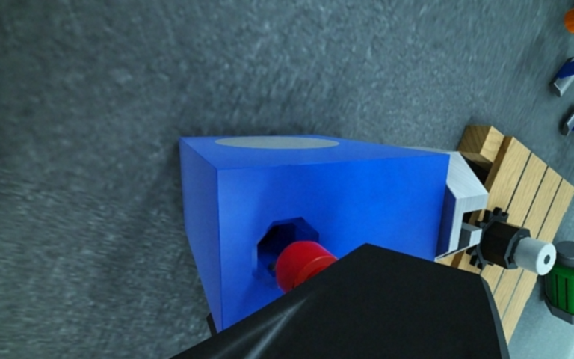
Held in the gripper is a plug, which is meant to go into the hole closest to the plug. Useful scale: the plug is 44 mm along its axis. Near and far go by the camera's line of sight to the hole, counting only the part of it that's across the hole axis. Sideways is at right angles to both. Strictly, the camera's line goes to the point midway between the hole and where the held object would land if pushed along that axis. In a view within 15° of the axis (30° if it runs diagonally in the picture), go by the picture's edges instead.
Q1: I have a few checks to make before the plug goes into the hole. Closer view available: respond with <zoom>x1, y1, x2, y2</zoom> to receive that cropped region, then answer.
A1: <zoom>220, 190, 340, 310</zoom>
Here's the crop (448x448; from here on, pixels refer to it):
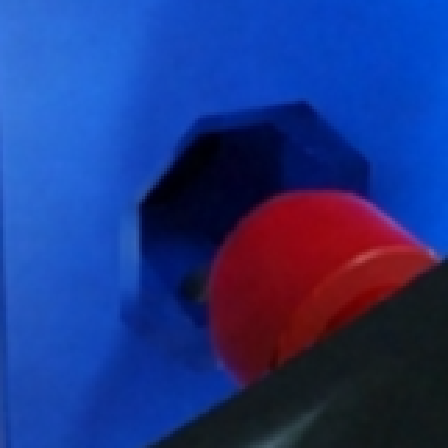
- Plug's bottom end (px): [278, 263]
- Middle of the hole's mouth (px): [250, 238]
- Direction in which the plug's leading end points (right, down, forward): [-0.49, -0.28, 0.83]
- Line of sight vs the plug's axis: 45°
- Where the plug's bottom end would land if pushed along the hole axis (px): [254, 240]
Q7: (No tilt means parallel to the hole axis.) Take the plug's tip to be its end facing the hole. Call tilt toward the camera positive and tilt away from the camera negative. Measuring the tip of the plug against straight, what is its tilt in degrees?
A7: +6°
